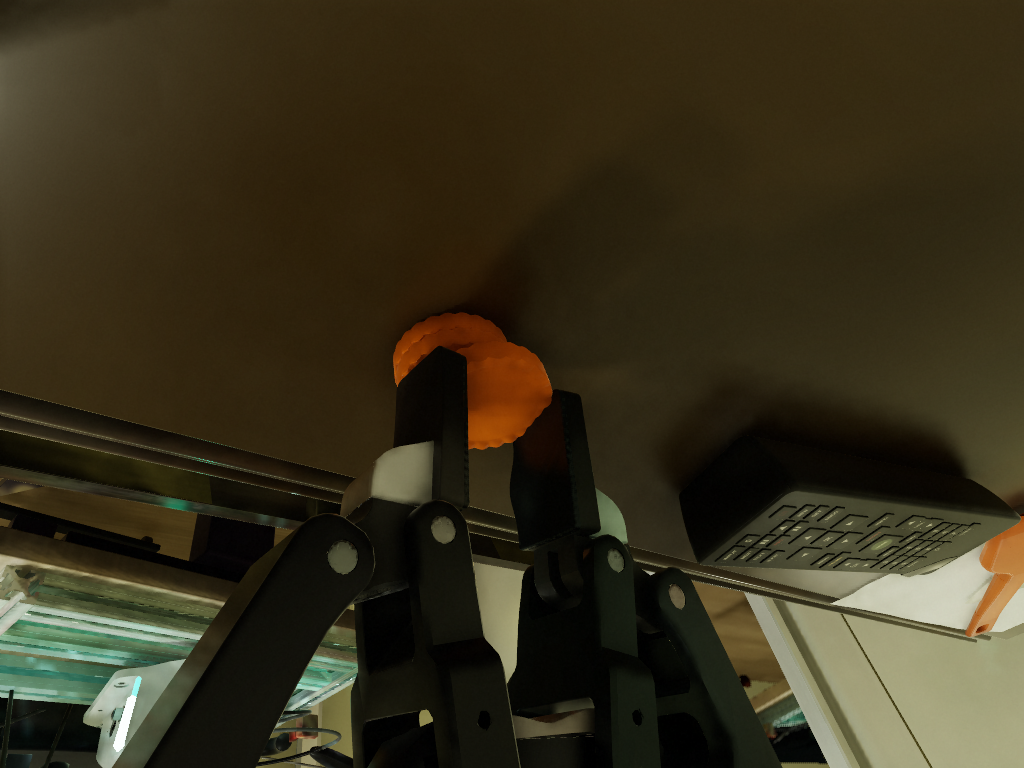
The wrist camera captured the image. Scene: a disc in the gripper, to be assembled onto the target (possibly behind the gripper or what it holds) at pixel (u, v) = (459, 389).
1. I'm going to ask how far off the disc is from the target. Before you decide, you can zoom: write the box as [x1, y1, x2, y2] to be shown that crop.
[330, 160, 670, 500]
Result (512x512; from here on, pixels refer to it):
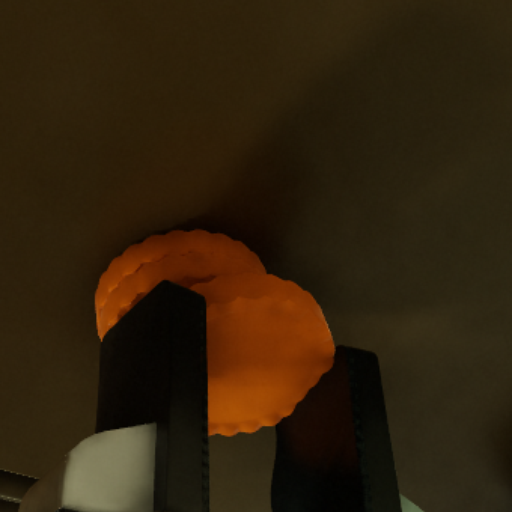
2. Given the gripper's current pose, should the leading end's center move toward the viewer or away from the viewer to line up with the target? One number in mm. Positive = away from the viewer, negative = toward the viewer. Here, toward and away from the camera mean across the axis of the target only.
2.5
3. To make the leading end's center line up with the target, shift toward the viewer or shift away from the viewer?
away
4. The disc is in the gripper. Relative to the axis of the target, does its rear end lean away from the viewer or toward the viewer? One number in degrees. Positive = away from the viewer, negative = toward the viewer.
-2
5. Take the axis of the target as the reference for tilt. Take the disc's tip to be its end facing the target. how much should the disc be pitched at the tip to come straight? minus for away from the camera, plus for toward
+2°
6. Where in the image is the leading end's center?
(233,344)
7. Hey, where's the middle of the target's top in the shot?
(195,346)
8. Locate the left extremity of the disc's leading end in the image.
(140,366)
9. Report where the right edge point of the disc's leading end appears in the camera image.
(324,323)
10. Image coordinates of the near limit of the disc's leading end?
(220,274)
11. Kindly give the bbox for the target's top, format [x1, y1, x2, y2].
[102, 277, 285, 405]
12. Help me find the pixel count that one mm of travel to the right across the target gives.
5.8
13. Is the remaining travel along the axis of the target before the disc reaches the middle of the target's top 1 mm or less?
no
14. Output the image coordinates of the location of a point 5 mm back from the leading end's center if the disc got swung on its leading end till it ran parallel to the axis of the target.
(238,366)
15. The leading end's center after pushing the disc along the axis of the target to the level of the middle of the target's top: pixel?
(229,329)
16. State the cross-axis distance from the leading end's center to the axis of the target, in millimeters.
6.9 mm
